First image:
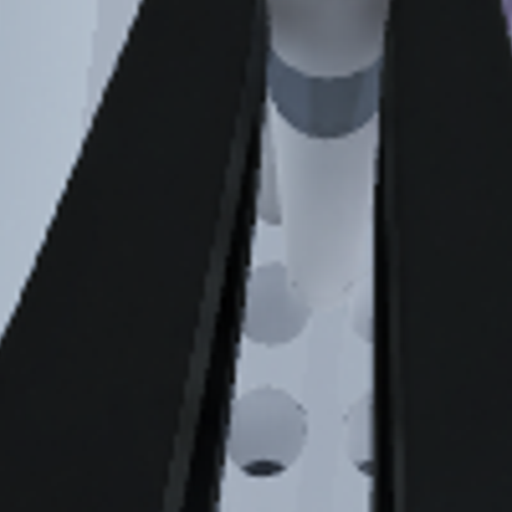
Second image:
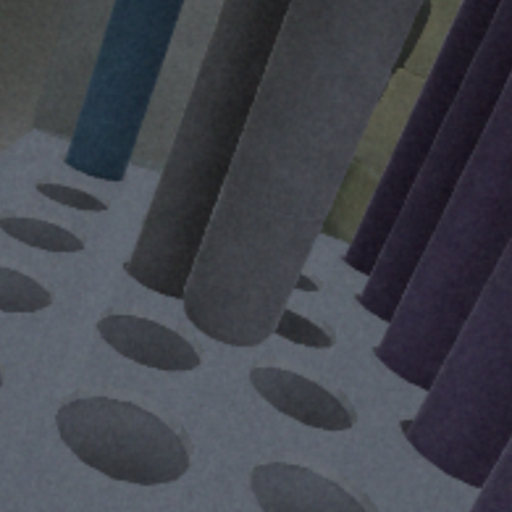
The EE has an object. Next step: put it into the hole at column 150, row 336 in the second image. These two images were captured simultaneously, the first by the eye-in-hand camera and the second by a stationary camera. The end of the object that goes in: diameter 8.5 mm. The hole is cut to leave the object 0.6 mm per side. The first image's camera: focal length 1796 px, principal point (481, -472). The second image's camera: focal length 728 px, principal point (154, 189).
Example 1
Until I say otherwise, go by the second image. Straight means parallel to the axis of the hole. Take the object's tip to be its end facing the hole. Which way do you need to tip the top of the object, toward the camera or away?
away
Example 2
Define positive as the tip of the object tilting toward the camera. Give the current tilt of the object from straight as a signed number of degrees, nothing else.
-8
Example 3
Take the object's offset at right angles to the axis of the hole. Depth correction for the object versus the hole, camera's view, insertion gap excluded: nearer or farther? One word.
nearer
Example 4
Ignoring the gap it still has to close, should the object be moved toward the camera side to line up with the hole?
Yes
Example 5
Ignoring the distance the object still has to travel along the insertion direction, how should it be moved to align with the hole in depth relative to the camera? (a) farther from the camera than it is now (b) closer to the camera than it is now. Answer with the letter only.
b
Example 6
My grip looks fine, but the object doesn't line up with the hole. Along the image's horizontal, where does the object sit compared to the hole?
To the right of it.
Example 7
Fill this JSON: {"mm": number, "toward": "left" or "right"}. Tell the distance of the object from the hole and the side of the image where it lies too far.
{"mm": 5.4, "toward": "right"}
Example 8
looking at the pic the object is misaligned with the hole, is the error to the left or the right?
to the right
